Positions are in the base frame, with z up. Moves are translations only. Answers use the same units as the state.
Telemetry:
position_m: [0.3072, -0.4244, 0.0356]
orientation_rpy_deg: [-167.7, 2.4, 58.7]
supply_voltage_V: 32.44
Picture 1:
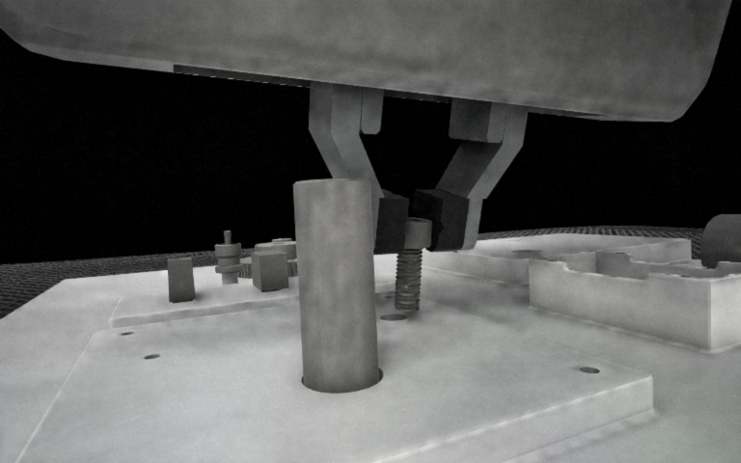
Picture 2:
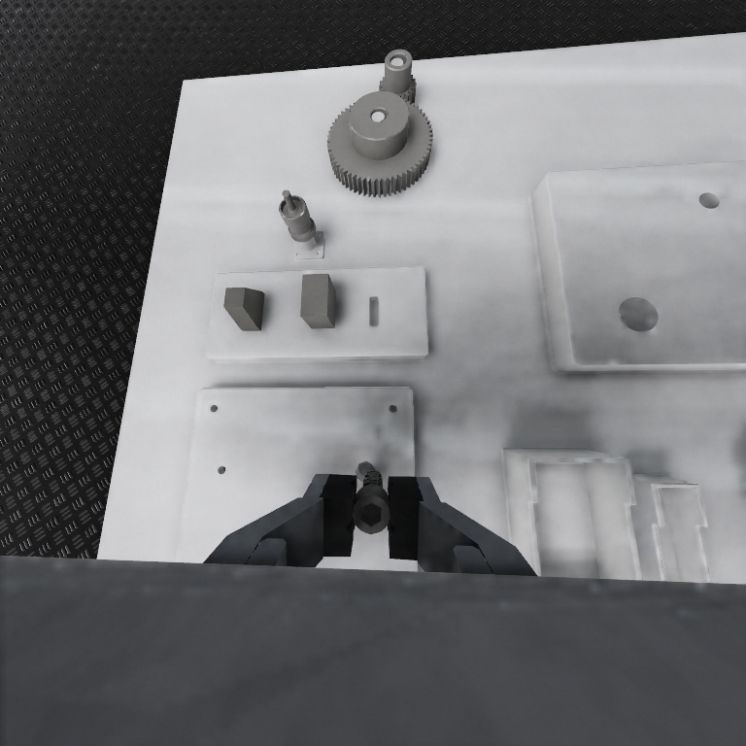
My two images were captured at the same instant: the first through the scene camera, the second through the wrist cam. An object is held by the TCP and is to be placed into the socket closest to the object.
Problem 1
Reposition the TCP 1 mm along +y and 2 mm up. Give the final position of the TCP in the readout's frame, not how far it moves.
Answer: [0.3072, -0.4234, 0.0376]
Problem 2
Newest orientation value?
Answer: [-167.7, 2.4, 58.7]
